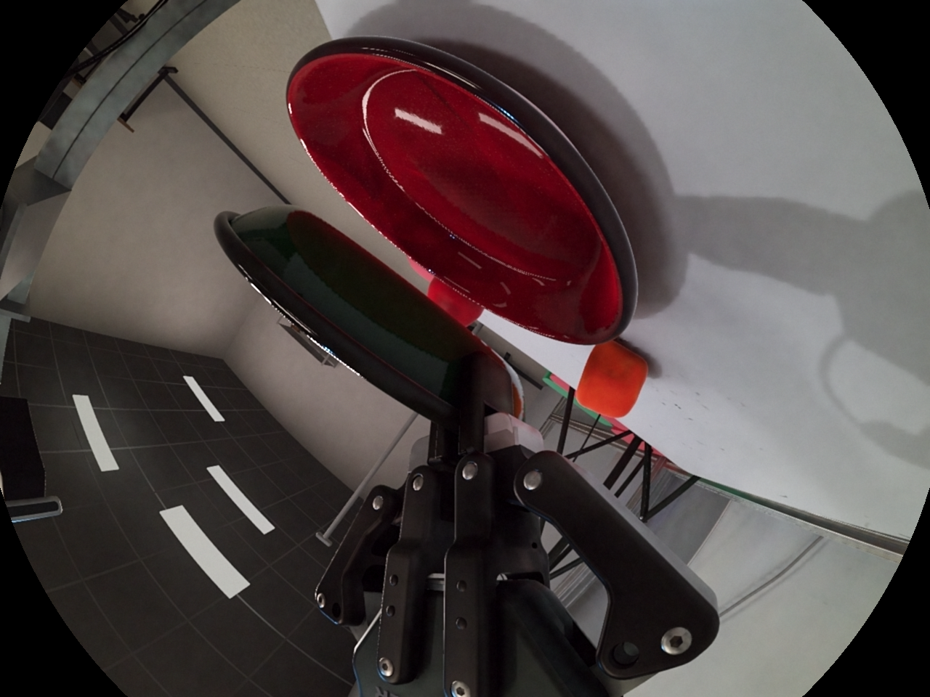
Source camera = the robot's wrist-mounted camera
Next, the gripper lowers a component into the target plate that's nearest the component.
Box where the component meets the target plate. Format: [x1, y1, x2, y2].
[270, 0, 830, 560]
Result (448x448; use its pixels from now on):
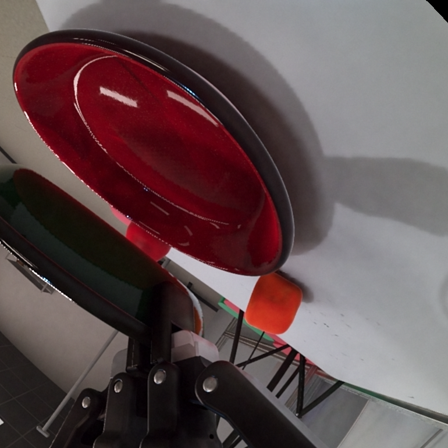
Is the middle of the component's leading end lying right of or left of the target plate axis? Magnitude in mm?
Right, 11.3 mm
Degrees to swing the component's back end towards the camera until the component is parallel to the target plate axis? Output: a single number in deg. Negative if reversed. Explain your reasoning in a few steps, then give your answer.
If it were straight, the component would be seen about 83° from end-on
It's seen about 88° from end-on
Its back end leans 88 - 83 = 5° farther from the camera, so its leading end points closer to the camera
Final answer: 5
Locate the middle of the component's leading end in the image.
(109, 231)
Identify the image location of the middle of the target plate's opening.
(132, 180)
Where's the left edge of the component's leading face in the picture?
(27, 168)
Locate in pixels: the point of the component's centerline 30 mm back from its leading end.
(86, 262)
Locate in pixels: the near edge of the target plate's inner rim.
(192, 100)
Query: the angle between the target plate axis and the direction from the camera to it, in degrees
72°
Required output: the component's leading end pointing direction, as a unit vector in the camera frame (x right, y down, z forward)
[0.61, -0.79, -0.01]
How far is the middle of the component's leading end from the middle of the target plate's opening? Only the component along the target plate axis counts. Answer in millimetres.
40.4 mm
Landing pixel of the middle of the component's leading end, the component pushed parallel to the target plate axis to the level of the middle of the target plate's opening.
(142, 190)
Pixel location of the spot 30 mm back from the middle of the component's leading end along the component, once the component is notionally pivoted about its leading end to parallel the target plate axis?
(85, 263)
